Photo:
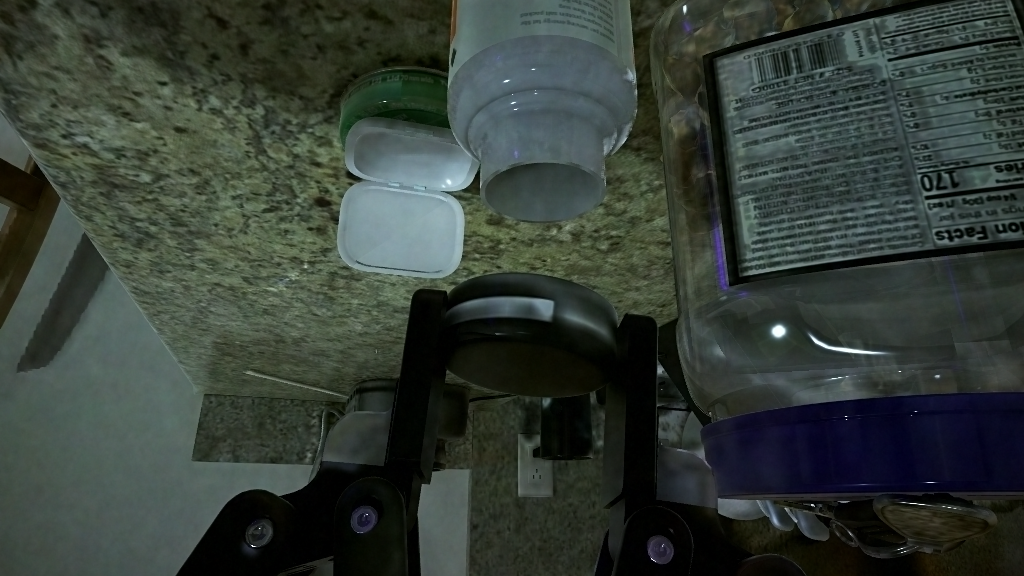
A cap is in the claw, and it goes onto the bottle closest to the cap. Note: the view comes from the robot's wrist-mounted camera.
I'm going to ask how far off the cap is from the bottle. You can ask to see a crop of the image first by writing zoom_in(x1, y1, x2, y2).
zoom_in(360, 80, 740, 460)
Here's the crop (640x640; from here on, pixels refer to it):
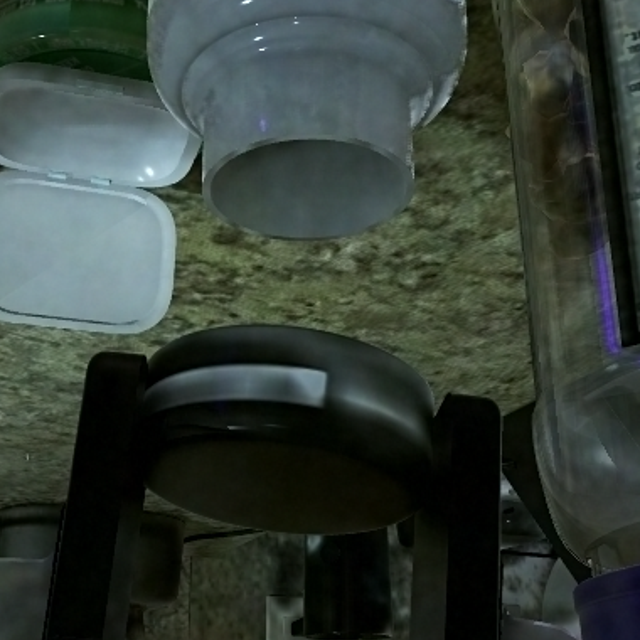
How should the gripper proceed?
Tilt the cap's rear end 6° right and 7° to the far side, pivoting on its leading end. Move the cap 3.1 mm right. Then slide it straight on.
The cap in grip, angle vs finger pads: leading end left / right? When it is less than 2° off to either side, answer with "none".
none
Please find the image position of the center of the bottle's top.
(307, 193)
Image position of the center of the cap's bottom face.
(288, 392)
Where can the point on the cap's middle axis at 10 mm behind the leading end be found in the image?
(280, 459)
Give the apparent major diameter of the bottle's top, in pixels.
213 px
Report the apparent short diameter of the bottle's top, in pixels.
107 px
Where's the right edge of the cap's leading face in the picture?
(433, 405)
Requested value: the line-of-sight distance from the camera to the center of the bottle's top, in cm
15.1 cm
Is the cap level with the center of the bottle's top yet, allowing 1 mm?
no
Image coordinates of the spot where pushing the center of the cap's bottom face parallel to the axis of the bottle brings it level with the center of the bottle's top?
(287, 195)
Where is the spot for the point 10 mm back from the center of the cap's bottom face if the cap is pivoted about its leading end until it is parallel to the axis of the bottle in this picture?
(288, 462)
